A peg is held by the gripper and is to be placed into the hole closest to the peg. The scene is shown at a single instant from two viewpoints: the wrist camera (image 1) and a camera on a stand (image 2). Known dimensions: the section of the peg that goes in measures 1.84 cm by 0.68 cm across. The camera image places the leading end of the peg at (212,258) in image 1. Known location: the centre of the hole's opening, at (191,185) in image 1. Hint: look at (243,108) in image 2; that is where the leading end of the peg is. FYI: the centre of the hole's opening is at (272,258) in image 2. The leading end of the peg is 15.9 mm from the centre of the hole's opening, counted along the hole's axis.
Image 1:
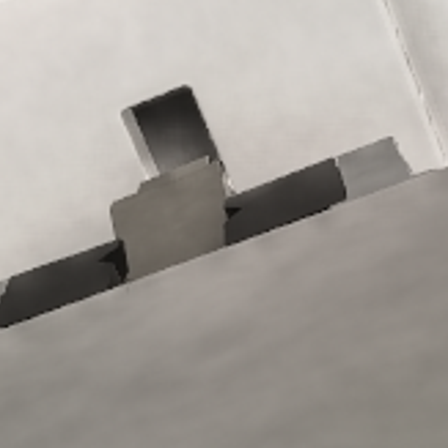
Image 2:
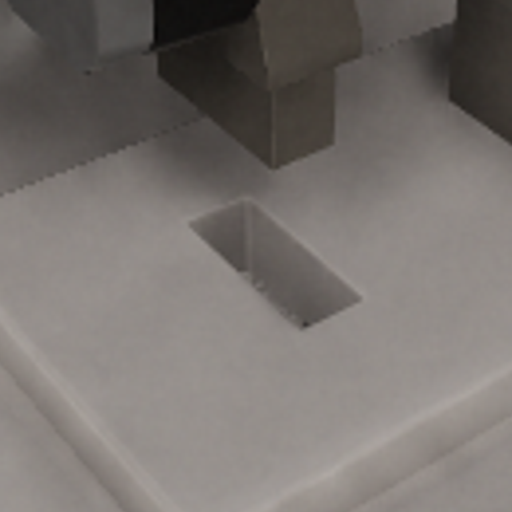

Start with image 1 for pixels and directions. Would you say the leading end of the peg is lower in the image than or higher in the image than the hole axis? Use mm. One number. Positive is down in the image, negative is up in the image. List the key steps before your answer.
Leading end at (212,258), hole at (191,185)
Gap along the axis ≈ 15.9 mm
Pushed straight in, it lands at (211,214)
Its miss has a component of 28.9 px down in the image
Scale that way ≈ 9.45 px/mm
Offset = 28.9 / 9.45 = 3.1 mm
Answer: 3.1
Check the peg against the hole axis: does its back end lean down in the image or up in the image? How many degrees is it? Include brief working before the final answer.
Leading end at (212,258)
10 mm back along its center line: (213,292)
If it were straight, that would be at (213,291)
The difference has a component of 0.4 px down in the image
At about 11.03 px/mm, that's 0.4 / 11.03 = 0.0 mm
Its back end leans asin(0.0 / 10) = 0° that way
Answer: 0°
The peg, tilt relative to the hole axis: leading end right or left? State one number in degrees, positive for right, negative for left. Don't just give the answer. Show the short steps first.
Leading end at (212,258)
10 mm back along its center line: (213,292)
If it were straight, that would be at (213,291)
The difference has a component of 0.8 px left
At about 11.66 px/mm, that's 0.8 / 11.66 = 0.1 mm
Its back end leans asin(0.1 / 10) = 1° that way, so its leading end points right
Answer: 1
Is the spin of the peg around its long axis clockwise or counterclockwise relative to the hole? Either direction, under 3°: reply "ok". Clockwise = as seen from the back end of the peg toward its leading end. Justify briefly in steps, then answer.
Across its leading end, its midline runs from (178,272) to (246,244)
Matched to the hole, that would run from (178,271) to (246,245)
So it's rolled about 0°
Answer: ok
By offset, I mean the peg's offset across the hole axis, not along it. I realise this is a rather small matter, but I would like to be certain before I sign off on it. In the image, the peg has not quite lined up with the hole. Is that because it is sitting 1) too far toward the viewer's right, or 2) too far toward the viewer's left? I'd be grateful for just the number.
1
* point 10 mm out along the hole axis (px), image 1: (190,210)
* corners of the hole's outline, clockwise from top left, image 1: (118,112), (188,84), (261,256), (193,283)
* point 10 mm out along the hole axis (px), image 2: (273,176)
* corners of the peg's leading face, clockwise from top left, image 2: (157,74), (217,53), (334,144), (272,170)
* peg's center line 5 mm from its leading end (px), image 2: (243,62)
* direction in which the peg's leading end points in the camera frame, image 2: [-0.08, 0.77, 0.63]
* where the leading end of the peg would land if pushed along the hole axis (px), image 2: (245,242)
